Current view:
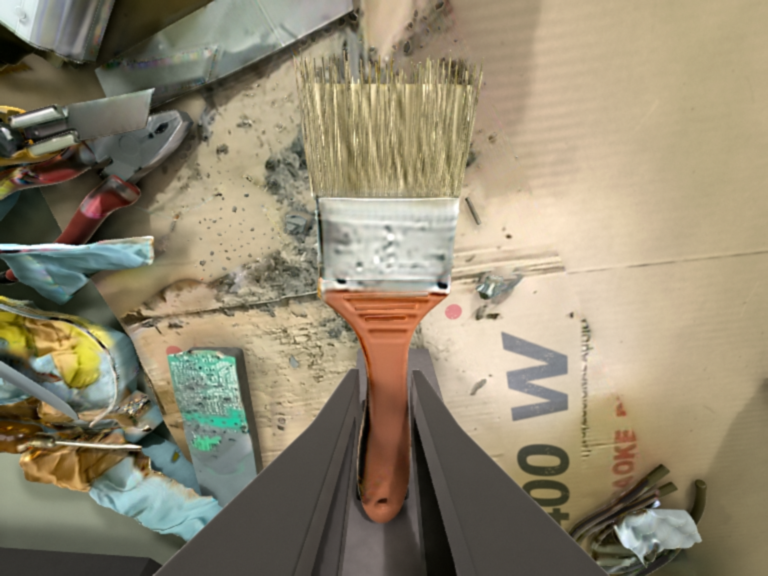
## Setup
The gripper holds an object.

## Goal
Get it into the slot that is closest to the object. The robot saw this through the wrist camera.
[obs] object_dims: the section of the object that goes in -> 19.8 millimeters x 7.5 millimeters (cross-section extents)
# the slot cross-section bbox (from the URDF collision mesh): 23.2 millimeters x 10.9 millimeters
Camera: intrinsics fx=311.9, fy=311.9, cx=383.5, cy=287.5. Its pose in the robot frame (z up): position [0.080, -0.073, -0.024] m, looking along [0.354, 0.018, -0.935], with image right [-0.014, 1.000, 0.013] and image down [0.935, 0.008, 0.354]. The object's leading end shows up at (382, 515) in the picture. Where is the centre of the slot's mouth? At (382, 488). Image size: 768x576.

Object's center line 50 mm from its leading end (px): (383, 416)
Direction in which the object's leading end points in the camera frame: [-0.01, 0.94, 0.33]
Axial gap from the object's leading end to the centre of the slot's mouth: 0.2 mm
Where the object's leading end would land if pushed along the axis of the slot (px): (382, 516)
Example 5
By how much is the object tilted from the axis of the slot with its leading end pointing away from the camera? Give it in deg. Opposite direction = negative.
-1
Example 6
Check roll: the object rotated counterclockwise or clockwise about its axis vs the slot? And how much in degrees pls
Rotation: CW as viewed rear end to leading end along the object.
Counterclockwise, 5°
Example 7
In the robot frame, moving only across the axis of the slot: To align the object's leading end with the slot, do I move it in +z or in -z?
-z
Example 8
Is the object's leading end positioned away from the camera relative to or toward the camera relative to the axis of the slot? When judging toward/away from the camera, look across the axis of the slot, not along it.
Toward
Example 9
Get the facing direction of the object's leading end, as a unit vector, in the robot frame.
[1.00, 0.00, 0.02]
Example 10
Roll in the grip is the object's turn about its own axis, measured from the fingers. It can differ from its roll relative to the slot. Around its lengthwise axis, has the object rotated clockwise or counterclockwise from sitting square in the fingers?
Counterclockwise
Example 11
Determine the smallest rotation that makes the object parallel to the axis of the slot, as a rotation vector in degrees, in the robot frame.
[0, 1, 0]
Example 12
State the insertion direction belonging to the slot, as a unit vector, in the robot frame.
[1.00, 0.00, 0.00]
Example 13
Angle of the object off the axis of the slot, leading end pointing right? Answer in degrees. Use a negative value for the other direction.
0
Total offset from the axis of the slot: 11.8 mm
